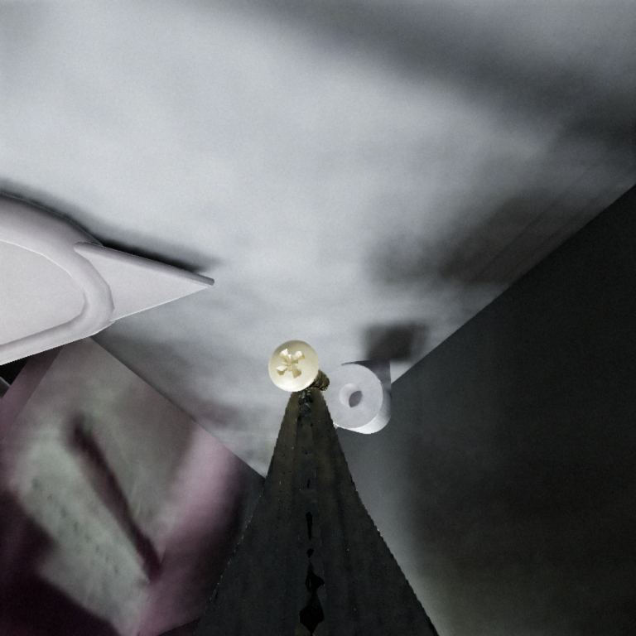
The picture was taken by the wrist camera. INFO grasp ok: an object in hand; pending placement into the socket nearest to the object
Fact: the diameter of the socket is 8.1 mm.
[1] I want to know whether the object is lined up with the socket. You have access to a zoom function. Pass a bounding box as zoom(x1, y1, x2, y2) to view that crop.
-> zoom(270, 320, 400, 450)
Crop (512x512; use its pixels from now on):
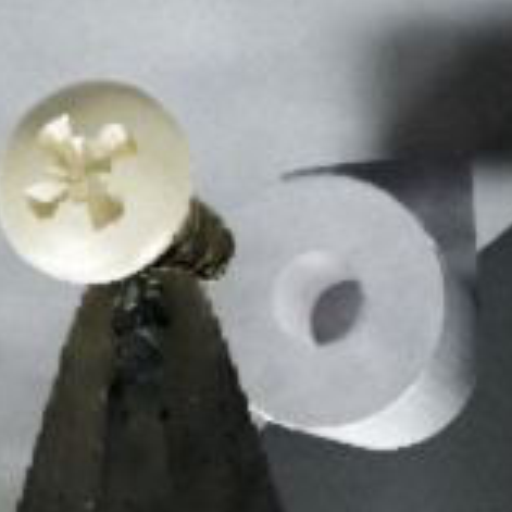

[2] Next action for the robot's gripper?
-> Move the object 5.0 mm to the right and 0.9 mm toward the bottom of the picture. Then guide it straight in.

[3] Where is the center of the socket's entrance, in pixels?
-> (318, 298)

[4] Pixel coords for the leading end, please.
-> (195, 247)

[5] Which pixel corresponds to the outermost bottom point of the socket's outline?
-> (319, 345)

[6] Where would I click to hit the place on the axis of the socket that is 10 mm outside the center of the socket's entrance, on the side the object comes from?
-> (295, 281)

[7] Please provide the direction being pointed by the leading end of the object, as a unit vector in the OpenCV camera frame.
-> [0.25, 0.32, 0.91]

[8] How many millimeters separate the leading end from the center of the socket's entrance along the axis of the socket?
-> Hard to tell when looking along the axis: about 17 to 31 mm. A look from the side would settle it.

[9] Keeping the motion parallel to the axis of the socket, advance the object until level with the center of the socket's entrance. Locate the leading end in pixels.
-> (263, 290)
